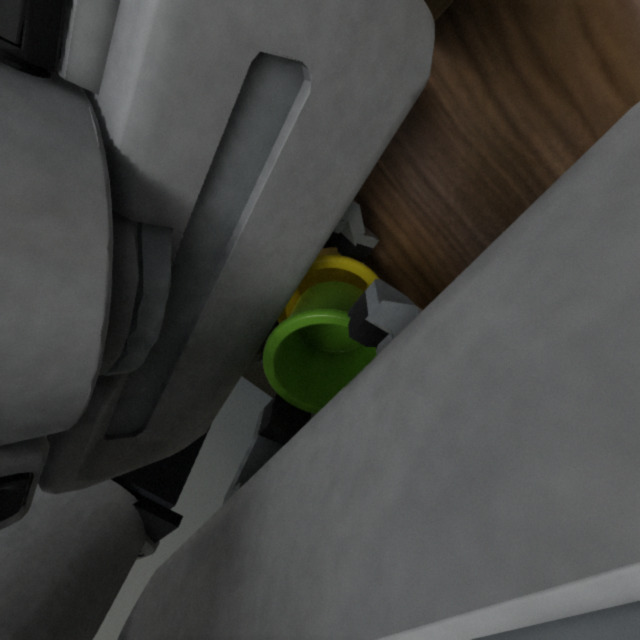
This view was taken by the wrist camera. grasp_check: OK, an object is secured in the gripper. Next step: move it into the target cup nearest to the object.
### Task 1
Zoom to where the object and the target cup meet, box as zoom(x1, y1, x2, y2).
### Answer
zoom(260, 230, 440, 410)
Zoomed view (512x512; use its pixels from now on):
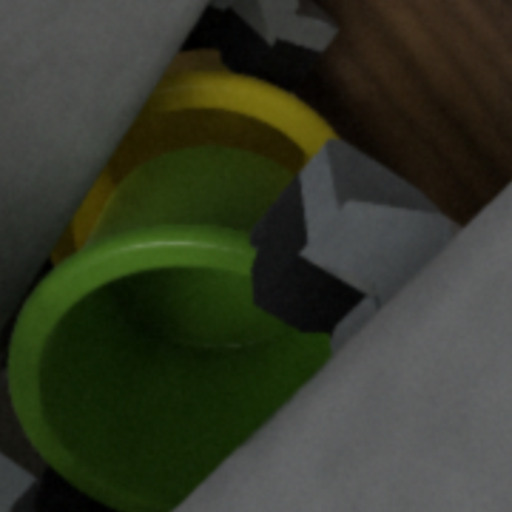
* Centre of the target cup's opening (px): (202, 232)
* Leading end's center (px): (213, 253)
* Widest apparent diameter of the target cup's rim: 260 px
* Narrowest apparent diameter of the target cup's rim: 230 px
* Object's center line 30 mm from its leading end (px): (198, 366)
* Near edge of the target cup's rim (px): (205, 108)
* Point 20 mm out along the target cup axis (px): (199, 294)
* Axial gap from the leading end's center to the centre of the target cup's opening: 5 mm
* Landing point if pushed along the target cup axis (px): (213, 238)
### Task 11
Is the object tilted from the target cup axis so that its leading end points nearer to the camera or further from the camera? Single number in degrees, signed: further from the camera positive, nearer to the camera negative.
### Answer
-2
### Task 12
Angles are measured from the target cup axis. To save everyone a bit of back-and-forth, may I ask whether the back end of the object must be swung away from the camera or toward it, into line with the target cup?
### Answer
Toward
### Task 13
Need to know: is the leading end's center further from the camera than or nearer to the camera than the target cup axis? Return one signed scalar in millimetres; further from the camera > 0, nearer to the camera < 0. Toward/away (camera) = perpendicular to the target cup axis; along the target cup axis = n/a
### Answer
1
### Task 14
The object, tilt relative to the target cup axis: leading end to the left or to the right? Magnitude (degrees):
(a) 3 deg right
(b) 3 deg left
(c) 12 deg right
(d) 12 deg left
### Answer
a
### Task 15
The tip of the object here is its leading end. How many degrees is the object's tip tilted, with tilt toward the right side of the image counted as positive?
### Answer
3°
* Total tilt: 4 deg
